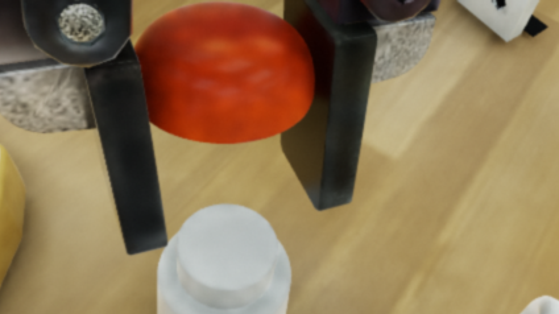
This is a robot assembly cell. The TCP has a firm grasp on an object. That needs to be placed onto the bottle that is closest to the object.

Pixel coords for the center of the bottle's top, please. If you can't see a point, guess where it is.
(228, 243)

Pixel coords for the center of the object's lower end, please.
(225, 91)

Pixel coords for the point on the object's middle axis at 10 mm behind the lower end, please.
(222, 35)

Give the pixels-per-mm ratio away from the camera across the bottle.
3.9

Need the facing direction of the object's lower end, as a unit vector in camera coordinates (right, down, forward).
[-0.09, 0.69, 0.72]

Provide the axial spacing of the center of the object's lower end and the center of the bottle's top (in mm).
39.5 mm

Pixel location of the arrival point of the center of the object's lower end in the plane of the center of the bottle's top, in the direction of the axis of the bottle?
(218, 220)

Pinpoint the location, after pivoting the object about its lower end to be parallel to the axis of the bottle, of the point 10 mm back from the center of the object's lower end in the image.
(227, 44)

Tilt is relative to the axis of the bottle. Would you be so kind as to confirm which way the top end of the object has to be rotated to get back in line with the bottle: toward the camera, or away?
Toward

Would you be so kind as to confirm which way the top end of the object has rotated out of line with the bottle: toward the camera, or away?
Away

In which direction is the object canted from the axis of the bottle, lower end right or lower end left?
right

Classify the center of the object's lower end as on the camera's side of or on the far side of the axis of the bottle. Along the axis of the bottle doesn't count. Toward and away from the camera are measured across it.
far side

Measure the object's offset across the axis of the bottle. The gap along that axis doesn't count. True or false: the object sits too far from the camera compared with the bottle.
True
